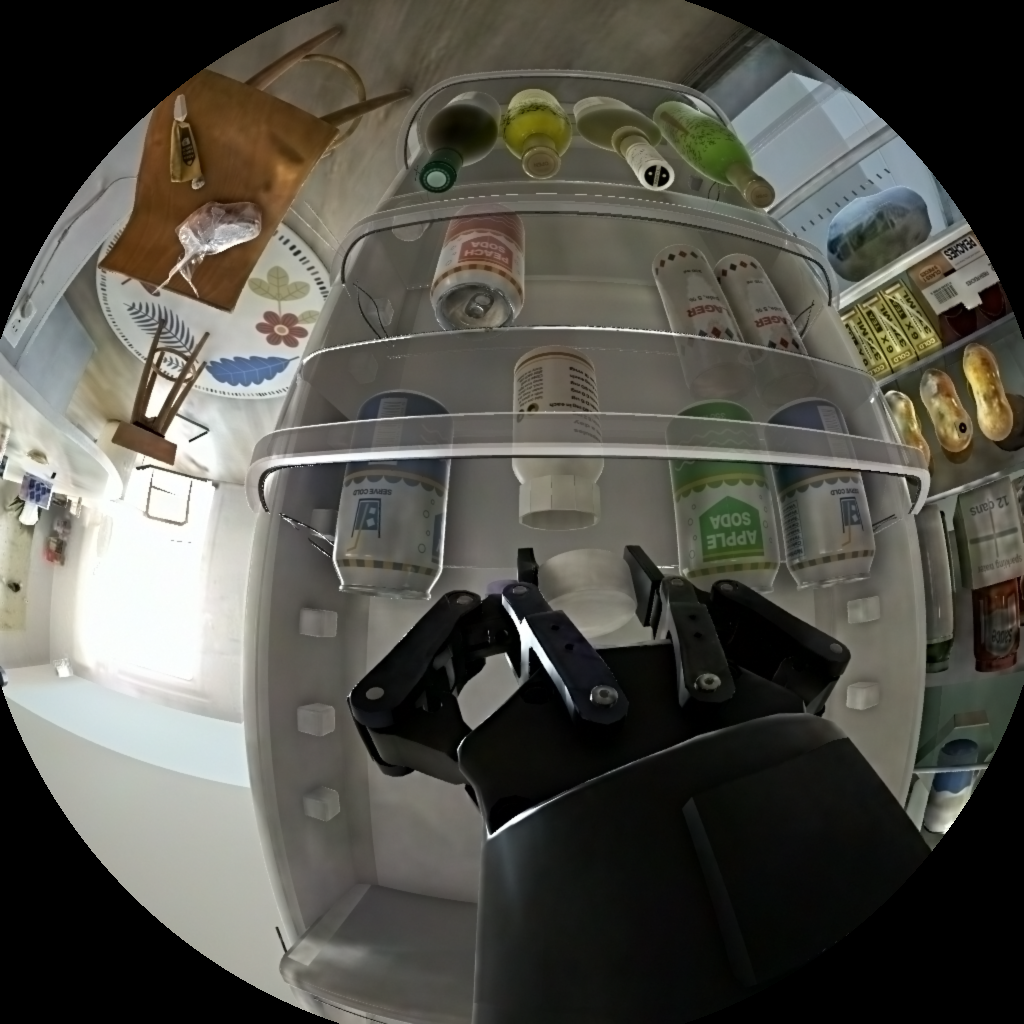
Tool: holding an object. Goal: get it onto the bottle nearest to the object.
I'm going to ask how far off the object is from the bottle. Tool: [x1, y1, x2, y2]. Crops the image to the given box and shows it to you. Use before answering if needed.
[450, 490, 650, 690]
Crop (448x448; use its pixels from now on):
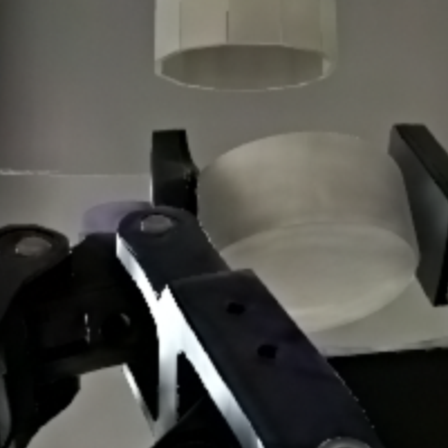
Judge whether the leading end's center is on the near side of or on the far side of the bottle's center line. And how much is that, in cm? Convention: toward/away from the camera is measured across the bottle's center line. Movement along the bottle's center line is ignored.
0.09 cm to the near side
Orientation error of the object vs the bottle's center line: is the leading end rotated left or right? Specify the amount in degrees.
6.0° left
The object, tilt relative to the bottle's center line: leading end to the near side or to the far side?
Far side
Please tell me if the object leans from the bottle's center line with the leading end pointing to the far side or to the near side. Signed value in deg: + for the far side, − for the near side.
29.0
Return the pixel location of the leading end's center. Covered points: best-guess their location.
(293, 202)
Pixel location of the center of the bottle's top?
(244, 69)
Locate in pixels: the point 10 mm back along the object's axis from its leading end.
(299, 245)
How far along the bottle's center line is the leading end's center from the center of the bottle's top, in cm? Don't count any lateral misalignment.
2.74 cm
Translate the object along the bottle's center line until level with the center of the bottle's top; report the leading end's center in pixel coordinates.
(291, 67)
